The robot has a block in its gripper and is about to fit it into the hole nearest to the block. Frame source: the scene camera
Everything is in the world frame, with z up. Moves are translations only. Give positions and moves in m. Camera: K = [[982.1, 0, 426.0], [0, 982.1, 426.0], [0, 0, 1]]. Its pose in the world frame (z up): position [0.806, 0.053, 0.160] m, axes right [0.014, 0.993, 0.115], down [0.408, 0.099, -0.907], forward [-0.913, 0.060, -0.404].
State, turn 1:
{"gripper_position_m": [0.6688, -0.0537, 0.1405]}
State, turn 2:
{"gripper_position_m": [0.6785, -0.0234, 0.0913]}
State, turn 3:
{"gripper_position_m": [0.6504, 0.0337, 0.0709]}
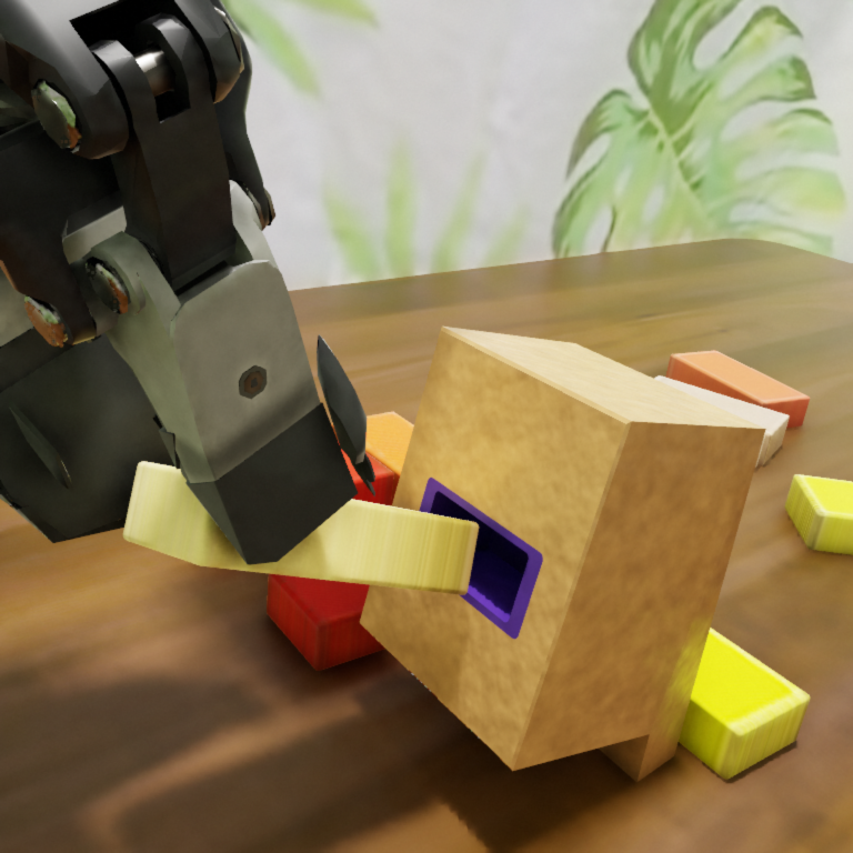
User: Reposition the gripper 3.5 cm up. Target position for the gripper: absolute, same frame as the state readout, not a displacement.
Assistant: [0.6504, 0.0337, 0.1059]
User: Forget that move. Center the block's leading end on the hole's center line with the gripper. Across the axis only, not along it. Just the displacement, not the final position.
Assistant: [0.0053, 0.0042, 0.0020]
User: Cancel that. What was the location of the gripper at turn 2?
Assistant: [0.6785, -0.0234, 0.0913]
